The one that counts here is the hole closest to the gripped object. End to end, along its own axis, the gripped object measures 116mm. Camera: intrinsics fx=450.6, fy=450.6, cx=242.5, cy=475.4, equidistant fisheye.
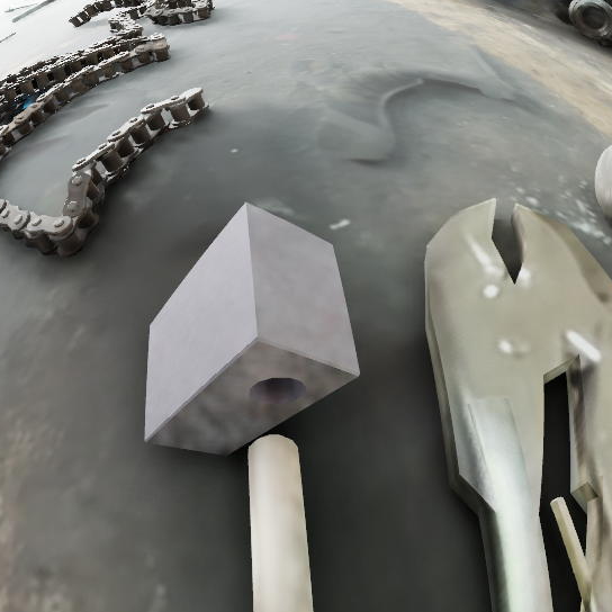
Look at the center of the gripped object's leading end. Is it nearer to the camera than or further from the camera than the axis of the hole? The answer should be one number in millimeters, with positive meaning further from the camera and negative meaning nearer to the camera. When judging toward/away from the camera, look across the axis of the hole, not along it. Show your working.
Leading end at [272, 445], hole at [277, 391]
Gap along the axis ≈ 8.3 mm
Pushed straight in, it lands at [269, 408]
Its miss has a component of 16.1 px further from the camera
Scale that way ≈ 2.21 px/mm
Offset = 16.1 / 2.21 = 7.3 mm
So: 7.3

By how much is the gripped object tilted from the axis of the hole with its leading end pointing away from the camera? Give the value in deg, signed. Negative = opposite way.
13
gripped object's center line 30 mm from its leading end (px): [281, 590]
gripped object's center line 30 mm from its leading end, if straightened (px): [282, 596]
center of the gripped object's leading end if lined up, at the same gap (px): [281, 430]
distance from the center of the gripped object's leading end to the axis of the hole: 7.5 mm
